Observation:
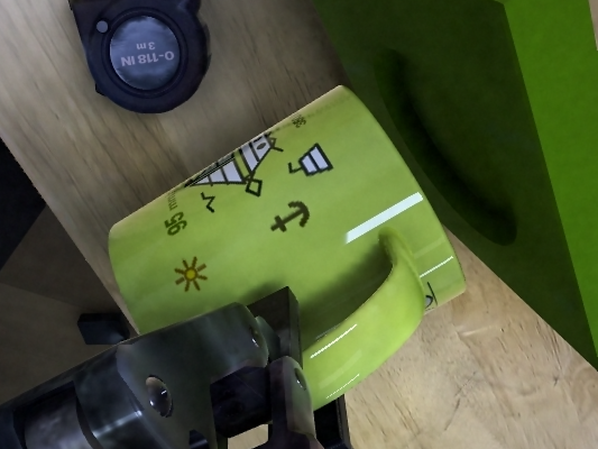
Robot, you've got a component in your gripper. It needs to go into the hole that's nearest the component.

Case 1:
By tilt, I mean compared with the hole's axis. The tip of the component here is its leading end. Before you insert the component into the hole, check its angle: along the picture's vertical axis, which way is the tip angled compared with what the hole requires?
Down

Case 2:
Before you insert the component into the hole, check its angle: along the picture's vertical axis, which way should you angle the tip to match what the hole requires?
Up

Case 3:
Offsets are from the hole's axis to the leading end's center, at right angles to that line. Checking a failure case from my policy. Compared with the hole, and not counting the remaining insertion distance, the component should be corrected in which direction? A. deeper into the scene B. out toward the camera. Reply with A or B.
A

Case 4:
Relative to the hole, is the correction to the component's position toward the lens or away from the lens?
Away from the lens

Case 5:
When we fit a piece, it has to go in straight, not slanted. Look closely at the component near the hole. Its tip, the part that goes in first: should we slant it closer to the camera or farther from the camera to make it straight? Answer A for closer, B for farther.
B

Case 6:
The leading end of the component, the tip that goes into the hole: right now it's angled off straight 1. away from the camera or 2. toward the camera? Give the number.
2

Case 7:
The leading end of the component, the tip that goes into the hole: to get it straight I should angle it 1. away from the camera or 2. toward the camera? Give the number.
1

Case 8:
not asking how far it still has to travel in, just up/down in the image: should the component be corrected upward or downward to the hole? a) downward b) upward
b
